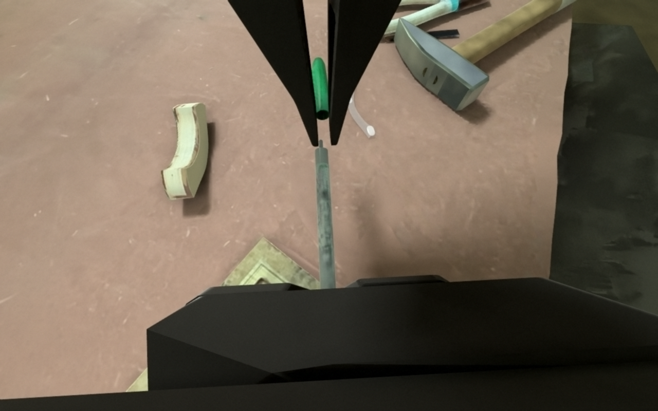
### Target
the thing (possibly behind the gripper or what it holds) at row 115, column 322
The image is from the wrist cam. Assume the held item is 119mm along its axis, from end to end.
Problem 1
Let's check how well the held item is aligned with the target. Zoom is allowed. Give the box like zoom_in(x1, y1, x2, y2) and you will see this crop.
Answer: zoom_in(260, 80, 380, 200)
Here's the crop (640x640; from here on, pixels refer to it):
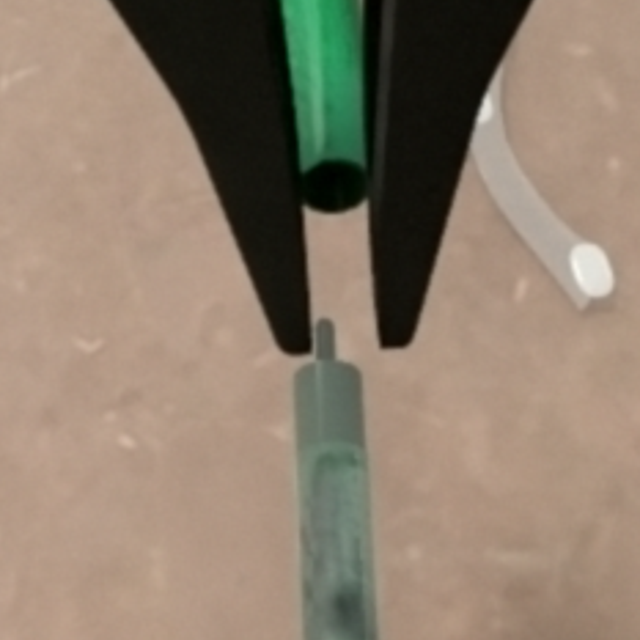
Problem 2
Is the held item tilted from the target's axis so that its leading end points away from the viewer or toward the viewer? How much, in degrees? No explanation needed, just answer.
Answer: 4° toward
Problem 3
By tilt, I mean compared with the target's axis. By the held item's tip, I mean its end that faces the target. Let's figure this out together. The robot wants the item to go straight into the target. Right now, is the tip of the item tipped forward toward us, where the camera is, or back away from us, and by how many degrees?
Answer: Forward toward us, 4 degrees.
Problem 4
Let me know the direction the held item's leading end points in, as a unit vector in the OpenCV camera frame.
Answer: [-0.05, -0.95, 0.32]
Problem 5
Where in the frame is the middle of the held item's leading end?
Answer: (324, 319)
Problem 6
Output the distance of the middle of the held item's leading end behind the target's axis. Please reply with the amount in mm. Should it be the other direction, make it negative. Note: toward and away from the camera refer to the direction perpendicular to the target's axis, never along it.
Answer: -0.8
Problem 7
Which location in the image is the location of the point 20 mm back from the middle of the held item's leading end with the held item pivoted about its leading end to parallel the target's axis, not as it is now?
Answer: (336, 483)
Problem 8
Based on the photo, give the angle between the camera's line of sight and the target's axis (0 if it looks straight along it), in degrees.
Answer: 47
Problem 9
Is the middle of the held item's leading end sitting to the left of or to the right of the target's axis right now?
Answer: Left
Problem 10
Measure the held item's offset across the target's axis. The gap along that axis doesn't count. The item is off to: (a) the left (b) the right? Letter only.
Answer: a
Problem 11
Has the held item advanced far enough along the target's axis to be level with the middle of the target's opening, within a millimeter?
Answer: No
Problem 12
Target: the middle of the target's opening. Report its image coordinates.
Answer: (333, 186)
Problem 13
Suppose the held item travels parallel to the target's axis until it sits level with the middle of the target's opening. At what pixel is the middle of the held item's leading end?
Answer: (314, 183)
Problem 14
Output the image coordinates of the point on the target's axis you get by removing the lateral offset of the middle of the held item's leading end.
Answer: (344, 322)
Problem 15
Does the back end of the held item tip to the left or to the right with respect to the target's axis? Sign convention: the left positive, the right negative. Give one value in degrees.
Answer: 1
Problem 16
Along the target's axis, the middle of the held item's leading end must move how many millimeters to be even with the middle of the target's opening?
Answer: 18.3 mm
